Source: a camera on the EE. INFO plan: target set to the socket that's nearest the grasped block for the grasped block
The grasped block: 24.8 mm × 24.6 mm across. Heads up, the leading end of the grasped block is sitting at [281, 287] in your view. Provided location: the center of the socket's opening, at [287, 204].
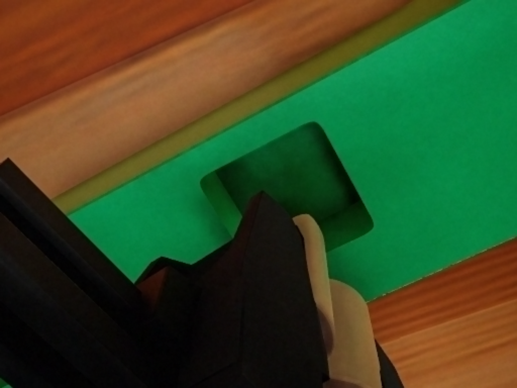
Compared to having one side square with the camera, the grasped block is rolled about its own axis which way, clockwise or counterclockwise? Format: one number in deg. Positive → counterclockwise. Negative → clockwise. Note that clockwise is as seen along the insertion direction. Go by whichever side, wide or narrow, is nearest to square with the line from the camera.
29

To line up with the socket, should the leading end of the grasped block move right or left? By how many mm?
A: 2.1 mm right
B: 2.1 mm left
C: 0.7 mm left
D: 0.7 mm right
A

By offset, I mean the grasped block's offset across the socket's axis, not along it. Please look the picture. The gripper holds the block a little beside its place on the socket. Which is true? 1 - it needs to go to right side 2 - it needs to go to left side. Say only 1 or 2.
1

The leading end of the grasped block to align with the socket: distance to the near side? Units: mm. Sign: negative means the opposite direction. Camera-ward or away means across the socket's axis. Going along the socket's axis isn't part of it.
11.5

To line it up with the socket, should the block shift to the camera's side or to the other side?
the camera's side

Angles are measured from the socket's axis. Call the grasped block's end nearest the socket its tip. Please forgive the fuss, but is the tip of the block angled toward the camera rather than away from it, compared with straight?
Yes
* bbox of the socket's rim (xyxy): [195, 116, 377, 283]
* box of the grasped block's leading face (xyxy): [189, 207, 370, 356]
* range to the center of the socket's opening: 11.2 cm

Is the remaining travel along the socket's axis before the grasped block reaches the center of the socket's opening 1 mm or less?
no
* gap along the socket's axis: 11.3 mm
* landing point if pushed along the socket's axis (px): [280, 257]
